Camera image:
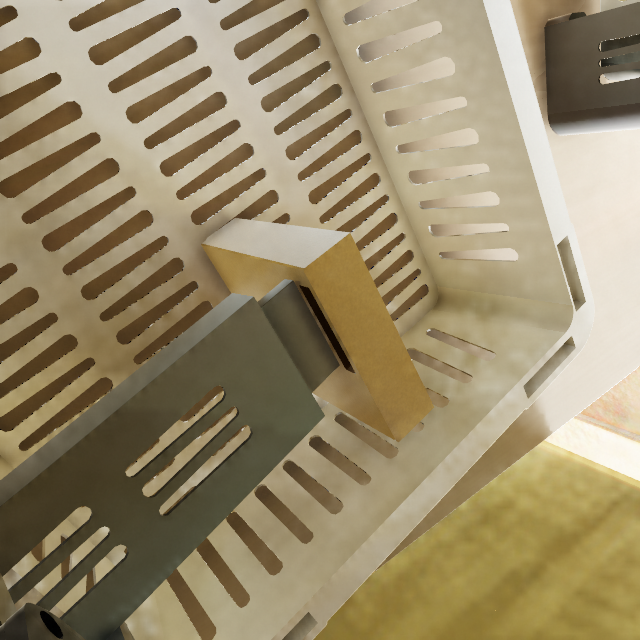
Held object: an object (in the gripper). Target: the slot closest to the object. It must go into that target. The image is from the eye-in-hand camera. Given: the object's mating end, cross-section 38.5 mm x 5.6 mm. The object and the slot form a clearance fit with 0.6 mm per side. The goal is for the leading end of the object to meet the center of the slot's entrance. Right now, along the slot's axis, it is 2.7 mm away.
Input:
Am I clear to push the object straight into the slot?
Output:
No. Swing the object's tail end 3 degrees up in the image and 6 degrees away from the camera, pivoting on its leading end. Shift the object 5.4 mm down in the image. Then slide it straight in.
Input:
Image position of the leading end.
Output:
(313, 323)
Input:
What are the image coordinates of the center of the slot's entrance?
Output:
(328, 330)
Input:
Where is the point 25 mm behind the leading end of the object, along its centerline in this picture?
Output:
(263, 369)
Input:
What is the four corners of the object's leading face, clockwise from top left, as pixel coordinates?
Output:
(283, 279), (293, 280), (340, 365), (330, 363)
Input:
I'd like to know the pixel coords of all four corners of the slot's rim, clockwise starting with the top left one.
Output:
(298, 284), (308, 287), (356, 374), (345, 369)
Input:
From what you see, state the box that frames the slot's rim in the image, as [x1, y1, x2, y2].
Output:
[298, 284, 356, 374]
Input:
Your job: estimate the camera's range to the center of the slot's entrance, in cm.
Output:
20.8 cm
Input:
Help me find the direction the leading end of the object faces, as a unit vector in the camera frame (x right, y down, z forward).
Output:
[0.67, -0.61, 0.43]
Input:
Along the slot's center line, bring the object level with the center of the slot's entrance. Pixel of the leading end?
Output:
(318, 319)
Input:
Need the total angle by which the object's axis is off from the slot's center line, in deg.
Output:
7
